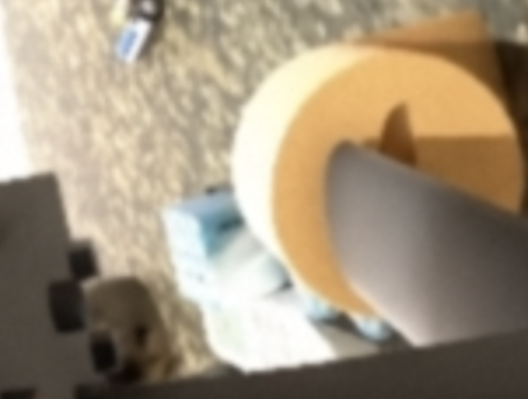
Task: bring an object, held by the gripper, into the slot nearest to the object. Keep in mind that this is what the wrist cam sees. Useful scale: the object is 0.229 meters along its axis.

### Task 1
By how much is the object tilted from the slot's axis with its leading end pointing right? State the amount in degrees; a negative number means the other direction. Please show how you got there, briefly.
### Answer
Leading end at (344, 224)
50 mm back along its center line: (416, 278)
If it were straight, that would be at (420, 278)
The difference has a component of 3.9 px left
At about 5.08 px/mm, that's 3.9 / 5.08 = 0.8 mm
Its back end leans asin(0.8 / 50) = 1° that way, so its leading end points right
=> 1
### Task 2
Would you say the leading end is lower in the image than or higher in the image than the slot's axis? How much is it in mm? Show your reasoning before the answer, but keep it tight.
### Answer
Leading end at (344, 224), slot at (401, 188)
Gap along the axis ≈ 2.3 mm
Pushed straight in, it lands at (341, 222)
Its miss has a component of 30.3 px down in the image
Scale that way ≈ 4.2 px/mm
Offset = 30.3 / 4.2 = 7.2 mm
=> Lower, 7.2 mm
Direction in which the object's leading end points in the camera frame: [-0.20, -0.02, 0.98]
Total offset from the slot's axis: 16.3 mm
